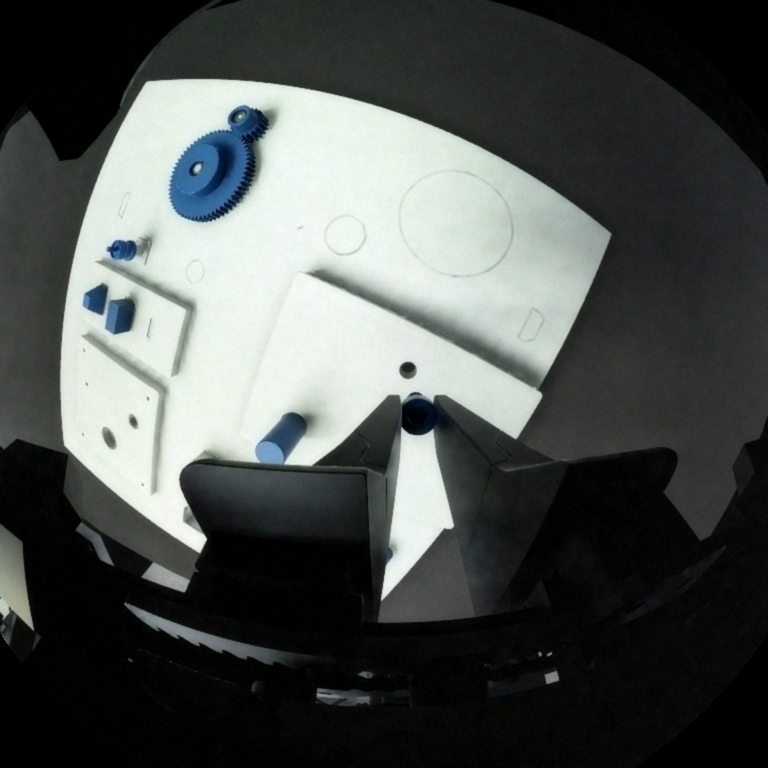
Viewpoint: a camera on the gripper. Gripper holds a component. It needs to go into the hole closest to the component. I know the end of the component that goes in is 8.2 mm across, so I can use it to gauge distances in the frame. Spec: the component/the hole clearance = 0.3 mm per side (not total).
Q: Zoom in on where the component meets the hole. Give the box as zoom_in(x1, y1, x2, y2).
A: zoom_in(340, 330, 470, 460)
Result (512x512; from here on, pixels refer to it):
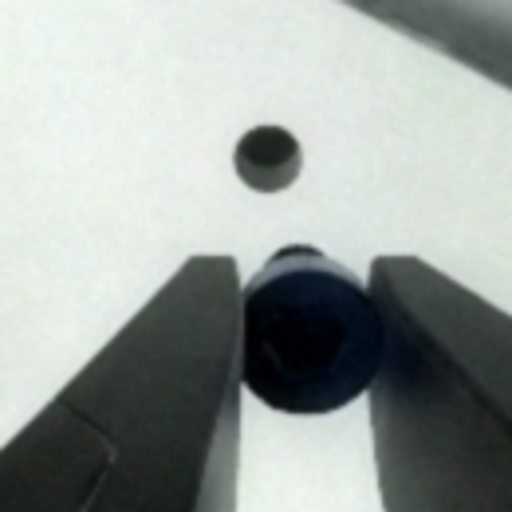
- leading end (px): (297, 281)
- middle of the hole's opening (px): (268, 159)
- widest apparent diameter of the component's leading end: 78 px
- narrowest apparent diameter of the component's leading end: 75 px
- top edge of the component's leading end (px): (298, 242)
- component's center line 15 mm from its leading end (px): (302, 311)
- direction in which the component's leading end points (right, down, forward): [0.07, -0.13, 0.99]
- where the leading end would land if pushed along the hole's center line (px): (290, 198)
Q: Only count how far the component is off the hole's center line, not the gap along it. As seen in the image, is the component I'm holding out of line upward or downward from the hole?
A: downward
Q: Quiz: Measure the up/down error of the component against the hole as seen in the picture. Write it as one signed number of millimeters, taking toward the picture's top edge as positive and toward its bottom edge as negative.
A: -5.3 mm
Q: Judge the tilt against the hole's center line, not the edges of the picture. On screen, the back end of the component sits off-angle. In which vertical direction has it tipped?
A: Up
